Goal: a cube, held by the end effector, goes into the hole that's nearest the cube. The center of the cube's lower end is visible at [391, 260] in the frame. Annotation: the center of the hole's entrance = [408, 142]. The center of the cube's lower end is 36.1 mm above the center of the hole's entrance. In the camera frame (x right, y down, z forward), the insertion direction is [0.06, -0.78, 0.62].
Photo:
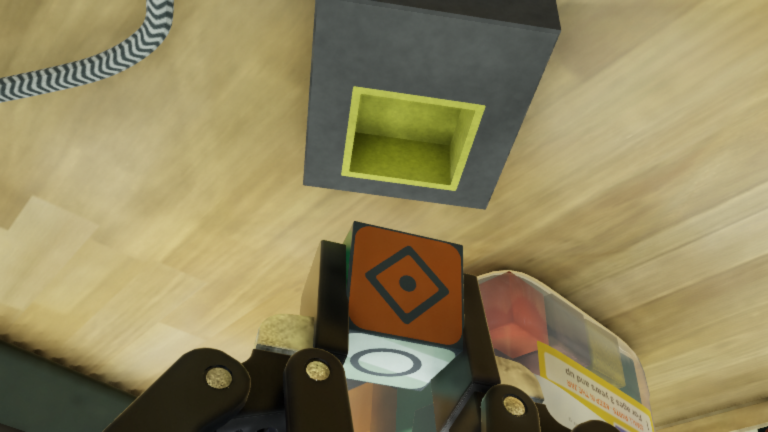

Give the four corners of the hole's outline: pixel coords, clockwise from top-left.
[360, 93], [475, 110], [450, 185], [349, 171]
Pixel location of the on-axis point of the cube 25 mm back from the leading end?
[386, 347]
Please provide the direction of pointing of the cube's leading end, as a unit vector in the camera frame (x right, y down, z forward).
[0.05, -0.82, 0.57]
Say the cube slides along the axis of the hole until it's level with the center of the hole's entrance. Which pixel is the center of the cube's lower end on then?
[397, 162]
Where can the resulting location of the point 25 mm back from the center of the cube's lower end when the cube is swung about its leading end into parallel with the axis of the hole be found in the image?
[386, 344]
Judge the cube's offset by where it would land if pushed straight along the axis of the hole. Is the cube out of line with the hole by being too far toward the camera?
No
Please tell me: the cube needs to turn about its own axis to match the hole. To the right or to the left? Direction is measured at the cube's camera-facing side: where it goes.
left
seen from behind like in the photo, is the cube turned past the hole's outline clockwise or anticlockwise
clockwise
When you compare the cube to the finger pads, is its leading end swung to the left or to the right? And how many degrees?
left, 1°
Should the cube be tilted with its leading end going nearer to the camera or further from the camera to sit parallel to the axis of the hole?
further
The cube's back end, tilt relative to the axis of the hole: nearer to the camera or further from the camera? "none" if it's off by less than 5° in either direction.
none
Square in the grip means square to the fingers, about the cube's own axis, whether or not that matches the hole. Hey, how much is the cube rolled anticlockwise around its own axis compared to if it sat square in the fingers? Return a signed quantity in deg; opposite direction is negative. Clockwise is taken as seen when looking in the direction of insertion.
1
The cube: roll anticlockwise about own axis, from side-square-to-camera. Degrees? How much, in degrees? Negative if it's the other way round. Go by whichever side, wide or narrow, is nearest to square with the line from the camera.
-17
